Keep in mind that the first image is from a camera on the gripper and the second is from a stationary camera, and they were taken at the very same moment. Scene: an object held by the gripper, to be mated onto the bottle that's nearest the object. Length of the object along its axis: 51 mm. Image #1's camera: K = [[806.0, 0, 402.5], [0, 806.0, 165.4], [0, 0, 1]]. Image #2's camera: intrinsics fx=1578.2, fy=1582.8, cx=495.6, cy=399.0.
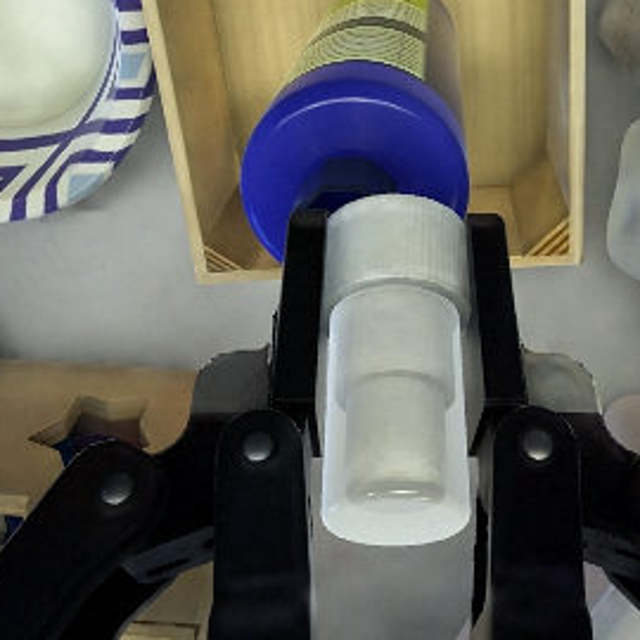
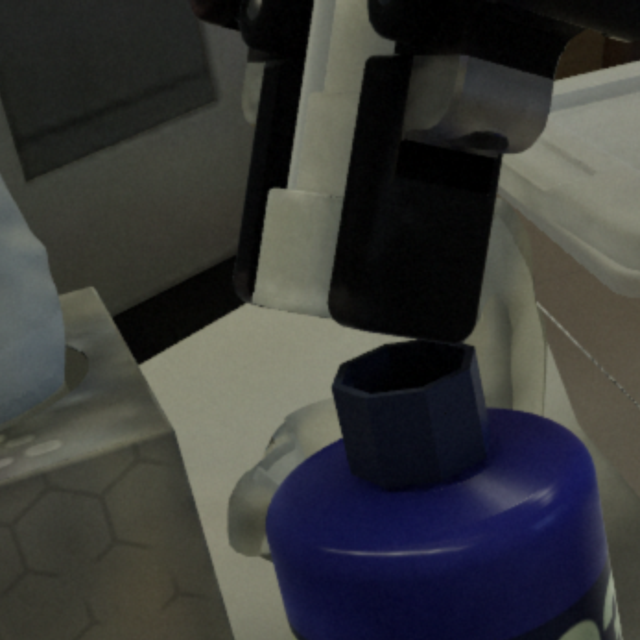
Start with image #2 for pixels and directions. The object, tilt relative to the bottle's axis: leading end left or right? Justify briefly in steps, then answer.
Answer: Leading end at (344, 316)
30 mm back along its center line: (373, 115)
If it were straight, that would be at (300, 120)
The difference has a component of 72.6 px right
At about 6.9 px/mm, that's 72.6 / 6.9 = 10.5 mm
Its rear end leans asin(10.5 / 30) = 20° that way, so its leading end points left
Answer: left
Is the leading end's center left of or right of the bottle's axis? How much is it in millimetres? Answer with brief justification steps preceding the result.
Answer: Leading end at (344, 316), bottle at (403, 366)
Gap along the axis ≈ 6.8 mm
Pushed straight on, it lands at (353, 358)
Its miss has a component of 46.5 px left
Scale that way ≈ 6.71 px/mm
Offset = 46.5 / 6.71 = 6.9 mm
Answer: left, 6.9 mm
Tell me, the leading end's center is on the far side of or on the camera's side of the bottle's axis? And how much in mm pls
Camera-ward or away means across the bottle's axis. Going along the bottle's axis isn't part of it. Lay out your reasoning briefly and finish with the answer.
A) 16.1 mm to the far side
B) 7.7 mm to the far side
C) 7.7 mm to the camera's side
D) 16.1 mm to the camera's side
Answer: Image #2: leading end at (344, 316), bottle at (403, 366)
Image #1: leading end at (394, 240), bottle at (344, 233)
Let g be the gap along the axis, d the offset away from image #2's camera, and s the offset to the right in image #2
s ≈ -6.9 mm
In image #2 it looks 9.0 mm out along the axis: 0.93 g + 0.36 d + 0.01 s = 9.0
In image #1 it looks 9.4 mm across the axis (right is positive): 0.96 d - 0.29 s = 9.4
Solving: g = 6.8 mm, d = 7.7 mm
Answer: B
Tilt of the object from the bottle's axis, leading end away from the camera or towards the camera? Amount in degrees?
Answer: towards, 16°
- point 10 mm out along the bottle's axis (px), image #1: (338, 258)
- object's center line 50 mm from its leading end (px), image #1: (396, 516)
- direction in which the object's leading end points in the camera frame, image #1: [-0.01, -0.74, 0.67]
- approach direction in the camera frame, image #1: [0.04, -0.38, 0.93]
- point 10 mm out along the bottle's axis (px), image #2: (389, 302)
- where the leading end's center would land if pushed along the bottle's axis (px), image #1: (395, 224)
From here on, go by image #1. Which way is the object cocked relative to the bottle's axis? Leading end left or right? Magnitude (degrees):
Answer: left, 7°
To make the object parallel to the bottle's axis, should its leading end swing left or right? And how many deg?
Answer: right, 7°
